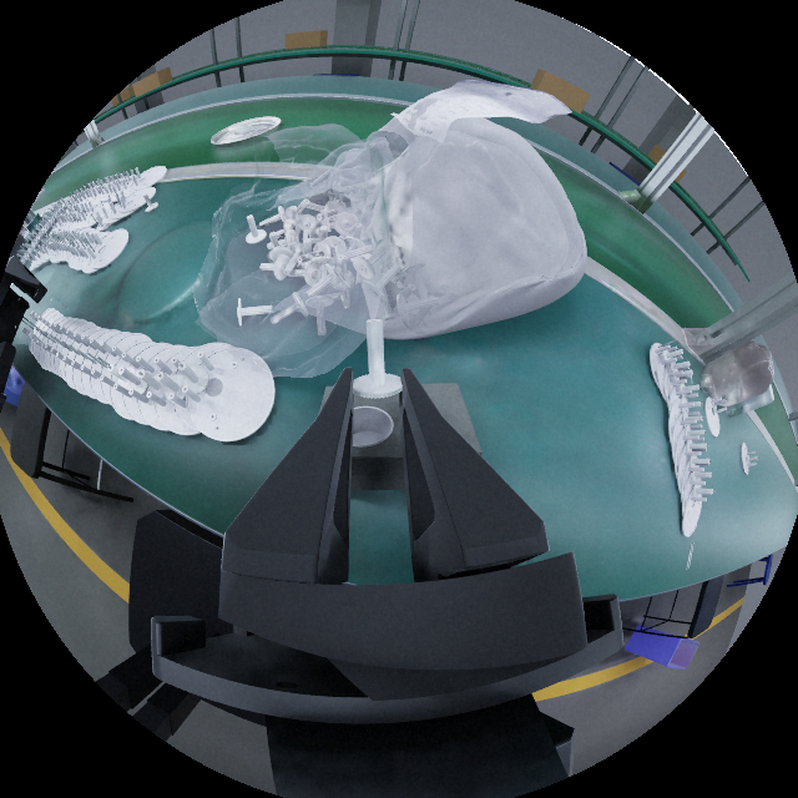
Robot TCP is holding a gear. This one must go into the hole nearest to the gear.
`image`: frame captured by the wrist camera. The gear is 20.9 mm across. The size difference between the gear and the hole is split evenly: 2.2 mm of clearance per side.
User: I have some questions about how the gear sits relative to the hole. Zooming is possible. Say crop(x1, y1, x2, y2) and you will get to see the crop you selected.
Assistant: crop(280, 280, 510, 510)
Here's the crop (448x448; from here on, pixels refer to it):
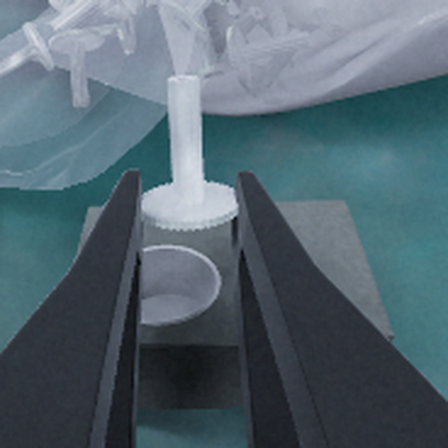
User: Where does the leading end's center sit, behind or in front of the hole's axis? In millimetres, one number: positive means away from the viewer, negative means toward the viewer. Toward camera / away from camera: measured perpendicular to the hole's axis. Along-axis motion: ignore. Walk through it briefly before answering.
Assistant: Leading end at (189, 213), hole at (162, 282)
Gap along the axis ≈ 23.8 mm
Pushed straight in, it lands at (193, 297)
Its miss has a component of 17.8 px toward the viewer
Scale that way ≈ 2.97 px/mm
Offset = 17.8 / 2.97 = 6.0 mm
Answer: -6.0
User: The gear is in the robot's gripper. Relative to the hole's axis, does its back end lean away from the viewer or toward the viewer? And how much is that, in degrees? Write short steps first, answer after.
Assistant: Leading end at (189, 213)
20 mm back along its center line: (184, 116)
If it were straight, that would be at (186, 124)
The difference has a component of 9.4 px away from the viewer
At about 2.39 px/mm, that's 9.4 / 2.39 = 3.9 mm
Its back end leans asin(3.9 / 20) = 11° that way, so its leading end points toward the viewer
Answer: Away, 11 degrees
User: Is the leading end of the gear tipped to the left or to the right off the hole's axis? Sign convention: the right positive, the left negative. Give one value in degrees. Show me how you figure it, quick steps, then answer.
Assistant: Leading end at (189, 213)
20 mm back along its center line: (184, 116)
If it were straight, that would be at (186, 124)
The difference has a component of 0.3 px to the left
At about 5.41 px/mm, that's 0.3 / 5.41 = 0.1 mm
Its back end leans asin(0.1 / 20) = 0° that way
Answer: 0
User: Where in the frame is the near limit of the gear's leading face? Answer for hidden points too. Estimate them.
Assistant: (192, 236)
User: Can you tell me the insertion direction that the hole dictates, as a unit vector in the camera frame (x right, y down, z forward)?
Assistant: [-0.01, 0.79, 0.61]
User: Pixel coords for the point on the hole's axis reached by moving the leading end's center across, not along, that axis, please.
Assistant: (154, 198)
